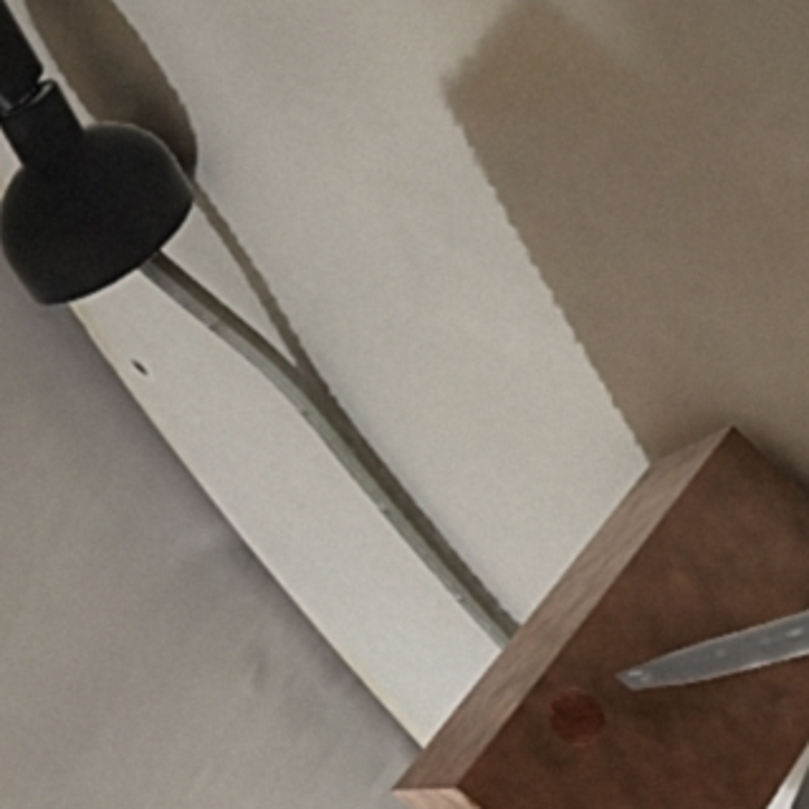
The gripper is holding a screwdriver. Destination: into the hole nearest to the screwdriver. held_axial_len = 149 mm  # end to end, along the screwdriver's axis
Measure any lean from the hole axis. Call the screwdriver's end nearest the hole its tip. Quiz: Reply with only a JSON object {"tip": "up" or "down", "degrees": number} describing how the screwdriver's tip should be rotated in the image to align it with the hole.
{"tip": "up", "degrees": 1.7}
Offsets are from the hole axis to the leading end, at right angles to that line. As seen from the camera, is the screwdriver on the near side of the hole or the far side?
far
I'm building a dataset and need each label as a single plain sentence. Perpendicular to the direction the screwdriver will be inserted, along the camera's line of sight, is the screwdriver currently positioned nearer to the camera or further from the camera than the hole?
It is positioned further from the camera.
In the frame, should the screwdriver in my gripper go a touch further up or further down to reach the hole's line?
down
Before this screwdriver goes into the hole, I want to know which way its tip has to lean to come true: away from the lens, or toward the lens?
Away from the lens
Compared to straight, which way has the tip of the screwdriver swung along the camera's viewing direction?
Toward the camera
